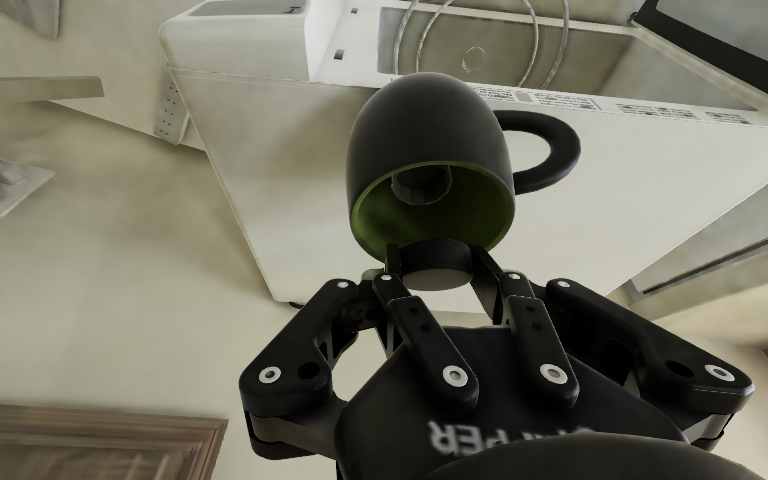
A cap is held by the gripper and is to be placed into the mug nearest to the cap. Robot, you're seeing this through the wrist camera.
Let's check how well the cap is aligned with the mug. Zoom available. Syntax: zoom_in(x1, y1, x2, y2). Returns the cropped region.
zoom_in(290, 50, 580, 340)
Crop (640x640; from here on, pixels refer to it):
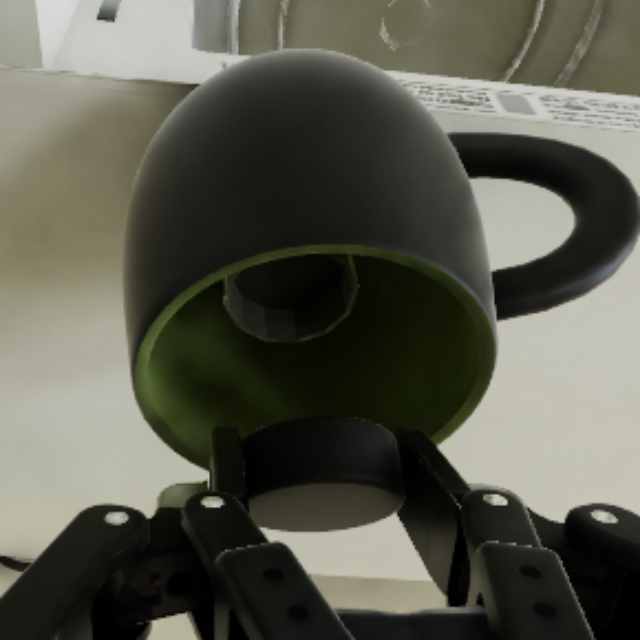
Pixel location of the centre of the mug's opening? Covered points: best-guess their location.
(308, 390)
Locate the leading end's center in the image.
(313, 449)
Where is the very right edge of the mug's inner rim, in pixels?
(482, 371)
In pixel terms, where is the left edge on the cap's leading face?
(234, 455)
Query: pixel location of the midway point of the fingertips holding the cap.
(311, 463)
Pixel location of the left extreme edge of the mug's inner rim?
(149, 408)
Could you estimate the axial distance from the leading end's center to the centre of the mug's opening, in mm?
5.7 mm
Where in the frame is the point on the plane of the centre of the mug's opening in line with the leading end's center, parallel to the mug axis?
(311, 432)
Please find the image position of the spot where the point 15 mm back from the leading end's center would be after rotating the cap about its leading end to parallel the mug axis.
(318, 496)
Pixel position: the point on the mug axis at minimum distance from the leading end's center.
(310, 407)
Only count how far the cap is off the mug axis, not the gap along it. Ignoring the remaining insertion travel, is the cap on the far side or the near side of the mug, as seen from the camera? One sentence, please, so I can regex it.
It is on the far side.
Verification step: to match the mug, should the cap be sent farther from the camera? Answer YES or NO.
NO
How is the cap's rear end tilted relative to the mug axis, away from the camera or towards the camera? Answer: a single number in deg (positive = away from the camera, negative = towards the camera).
13
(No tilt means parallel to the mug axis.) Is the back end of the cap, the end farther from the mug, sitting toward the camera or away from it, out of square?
Away from it
